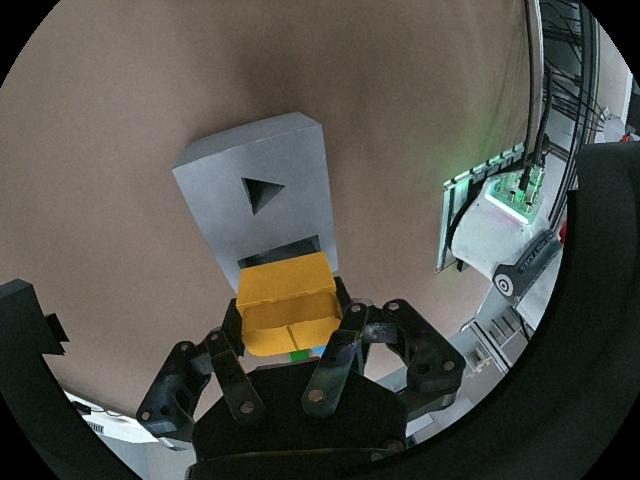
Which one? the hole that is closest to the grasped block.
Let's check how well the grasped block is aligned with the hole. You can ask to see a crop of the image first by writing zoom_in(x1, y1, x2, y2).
zoom_in(180, 170, 380, 370)
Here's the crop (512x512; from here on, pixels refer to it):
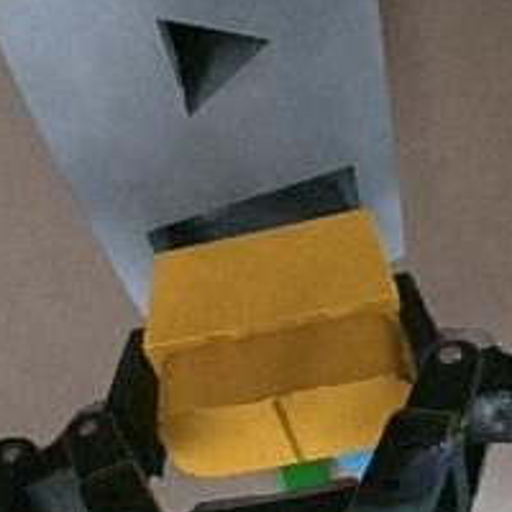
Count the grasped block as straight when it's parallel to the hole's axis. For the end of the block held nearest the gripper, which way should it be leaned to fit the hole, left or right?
right
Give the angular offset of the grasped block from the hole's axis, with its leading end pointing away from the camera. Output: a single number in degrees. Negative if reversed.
8.5
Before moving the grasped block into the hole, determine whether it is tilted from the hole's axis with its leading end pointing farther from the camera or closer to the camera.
farther
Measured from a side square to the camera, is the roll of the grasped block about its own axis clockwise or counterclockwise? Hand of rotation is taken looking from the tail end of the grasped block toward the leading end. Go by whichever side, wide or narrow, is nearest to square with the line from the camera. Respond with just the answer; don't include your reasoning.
counterclockwise
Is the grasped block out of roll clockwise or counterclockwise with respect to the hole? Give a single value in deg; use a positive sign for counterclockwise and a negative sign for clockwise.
-0.4
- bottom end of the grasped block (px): [273, 272]
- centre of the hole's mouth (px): [262, 237]
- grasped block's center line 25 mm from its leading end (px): [279, 333]
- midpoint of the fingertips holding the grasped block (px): [282, 324]
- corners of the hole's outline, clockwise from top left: [144, 232], [353, 164], [366, 241], [181, 303]
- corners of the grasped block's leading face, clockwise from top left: [155, 253], [369, 206], [384, 288], [189, 329]
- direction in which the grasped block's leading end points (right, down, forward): [-0.16, -0.52, 0.84]
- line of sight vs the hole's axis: 44.4°
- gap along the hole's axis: 16 mm
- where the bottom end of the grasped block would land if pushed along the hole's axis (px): [261, 236]
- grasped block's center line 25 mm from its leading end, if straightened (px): [296, 338]
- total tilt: 12.2°
